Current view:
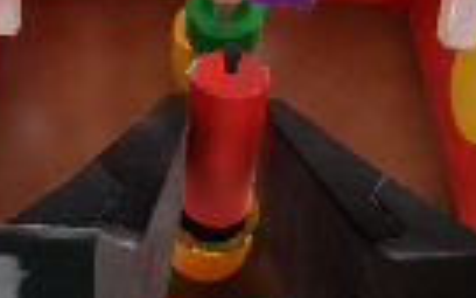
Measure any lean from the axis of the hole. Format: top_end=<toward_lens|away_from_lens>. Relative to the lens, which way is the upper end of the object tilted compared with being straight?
top_end=away_from_lens
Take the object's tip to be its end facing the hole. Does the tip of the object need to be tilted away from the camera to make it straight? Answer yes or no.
yes
